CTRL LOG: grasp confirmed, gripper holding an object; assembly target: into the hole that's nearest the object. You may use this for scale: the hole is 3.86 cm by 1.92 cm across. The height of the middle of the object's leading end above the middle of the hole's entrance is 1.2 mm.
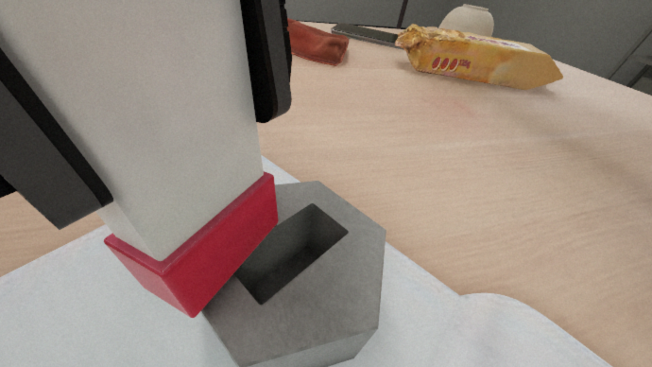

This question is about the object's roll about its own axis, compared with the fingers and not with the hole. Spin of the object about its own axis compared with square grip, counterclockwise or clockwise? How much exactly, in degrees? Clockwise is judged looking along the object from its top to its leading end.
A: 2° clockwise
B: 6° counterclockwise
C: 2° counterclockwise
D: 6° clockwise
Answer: B

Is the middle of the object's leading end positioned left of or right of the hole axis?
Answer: Left

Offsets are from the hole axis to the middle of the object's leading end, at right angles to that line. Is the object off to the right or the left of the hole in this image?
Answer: The left

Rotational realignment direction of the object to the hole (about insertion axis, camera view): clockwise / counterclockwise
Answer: clockwise

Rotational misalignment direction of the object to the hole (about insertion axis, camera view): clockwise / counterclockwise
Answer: counterclockwise

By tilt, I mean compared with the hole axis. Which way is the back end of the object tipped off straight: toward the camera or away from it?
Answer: The back end is tipped away from the camera.

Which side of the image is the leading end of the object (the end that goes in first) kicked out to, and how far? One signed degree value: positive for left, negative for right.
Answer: -2°

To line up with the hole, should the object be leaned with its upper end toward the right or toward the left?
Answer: Its upper end should be leaned toward the right.
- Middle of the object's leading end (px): (220,250)
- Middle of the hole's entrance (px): (291,245)
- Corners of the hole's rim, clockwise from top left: (222,260), (312,202), (349,231), (260,306)
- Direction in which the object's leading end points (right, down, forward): [-0.06, 0.73, 0.68]
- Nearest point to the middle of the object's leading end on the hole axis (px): (291,242)
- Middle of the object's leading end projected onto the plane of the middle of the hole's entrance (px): (221,253)
